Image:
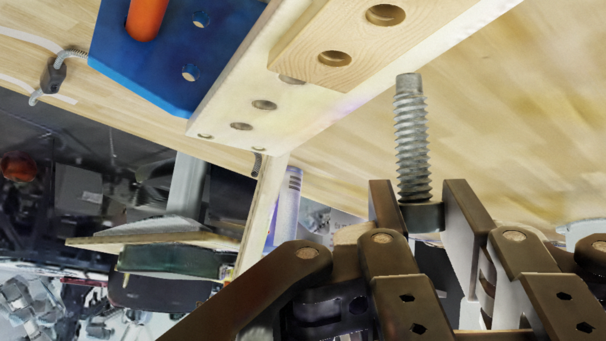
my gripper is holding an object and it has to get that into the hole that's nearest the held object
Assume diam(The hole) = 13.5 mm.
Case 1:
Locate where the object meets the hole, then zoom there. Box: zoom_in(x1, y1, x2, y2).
zoom_in(270, 0, 570, 300)
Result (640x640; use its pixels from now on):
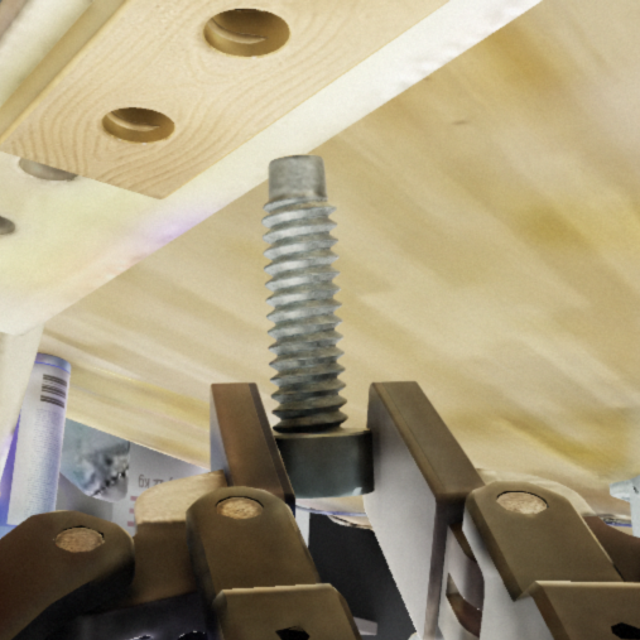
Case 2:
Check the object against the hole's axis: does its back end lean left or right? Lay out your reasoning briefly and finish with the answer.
Leading end at (295, 158)
50 mm back along its center line: (313, 486)
If it were straight, that would be at (277, 480)
The difference has a component of 40.8 px right
At about 6.98 px/mm, that's 40.8 / 6.98 = 5.8 mm
Its back end leans asin(5.8 / 50) = 7° that way, so its leading end points left
=> right
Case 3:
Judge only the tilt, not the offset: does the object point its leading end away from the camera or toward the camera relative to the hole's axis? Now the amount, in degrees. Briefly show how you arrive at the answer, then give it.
If it were straight, the object would be seen about 63° from end-on
It's seen about 79° from end-on
Its back end leans 79 - 63 = 16° away from the camera, so its leading end points toward the camera
=> toward, 16°
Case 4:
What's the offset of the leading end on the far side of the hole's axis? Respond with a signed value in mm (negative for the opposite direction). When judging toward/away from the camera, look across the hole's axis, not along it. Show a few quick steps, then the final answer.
Leading end at (295, 158), hole at (246, 34)
Gap along the axis ≈ 20.8 mm
Pushed straight in, it lands at (302, 40)
Its miss has a component of 4.4 px away from the camera
Scale that way ≈ 3.6 px/mm
Offset = 4.4 / 3.6 = 1.2 mm
=> 1.2
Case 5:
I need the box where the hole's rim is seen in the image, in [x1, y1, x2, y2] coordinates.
[203, 9, 289, 58]
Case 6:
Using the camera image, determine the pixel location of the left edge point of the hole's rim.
(202, 34)
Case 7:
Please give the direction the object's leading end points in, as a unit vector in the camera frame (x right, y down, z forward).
[-0.05, -1.00, 0.02]
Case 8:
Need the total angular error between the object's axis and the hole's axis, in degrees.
18°
